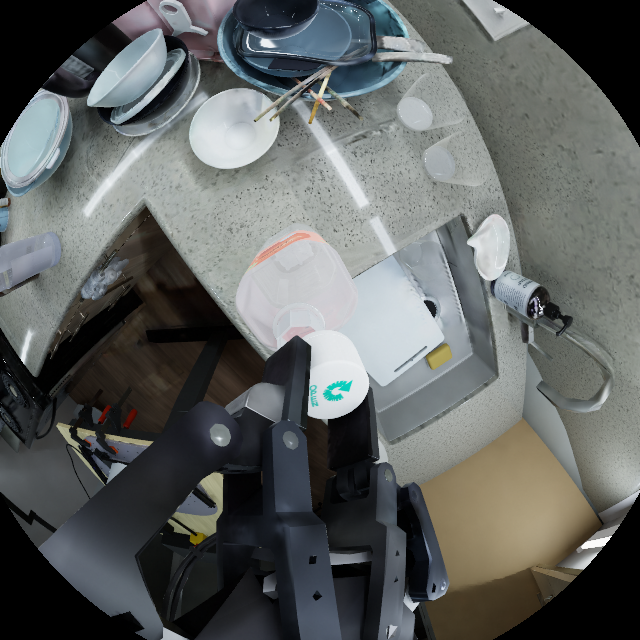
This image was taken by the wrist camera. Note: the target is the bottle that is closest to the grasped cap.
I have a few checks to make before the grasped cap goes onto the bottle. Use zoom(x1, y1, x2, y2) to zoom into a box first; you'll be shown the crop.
zoom(230, 270, 390, 430)
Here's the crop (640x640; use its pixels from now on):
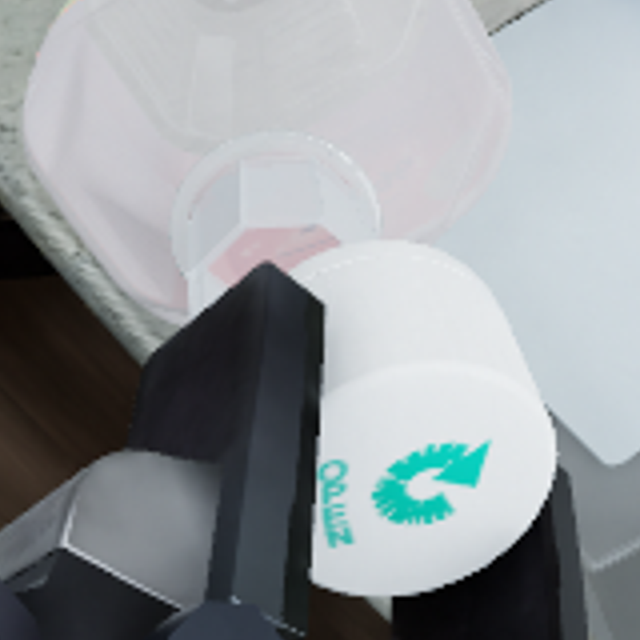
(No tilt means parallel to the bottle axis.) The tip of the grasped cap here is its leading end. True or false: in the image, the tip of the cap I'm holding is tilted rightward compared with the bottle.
False
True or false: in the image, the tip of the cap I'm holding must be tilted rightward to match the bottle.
True
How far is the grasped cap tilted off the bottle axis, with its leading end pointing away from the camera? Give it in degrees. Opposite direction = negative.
1
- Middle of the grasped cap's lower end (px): [368, 367]
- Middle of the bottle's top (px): [287, 304]
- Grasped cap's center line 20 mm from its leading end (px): [408, 474]
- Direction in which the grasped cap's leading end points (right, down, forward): [-0.19, -0.40, 0.90]
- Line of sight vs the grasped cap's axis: 35 deg
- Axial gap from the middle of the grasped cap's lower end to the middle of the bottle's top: 19.8 mm
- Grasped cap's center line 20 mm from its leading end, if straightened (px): [393, 480]
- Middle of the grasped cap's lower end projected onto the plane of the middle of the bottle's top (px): [349, 281]
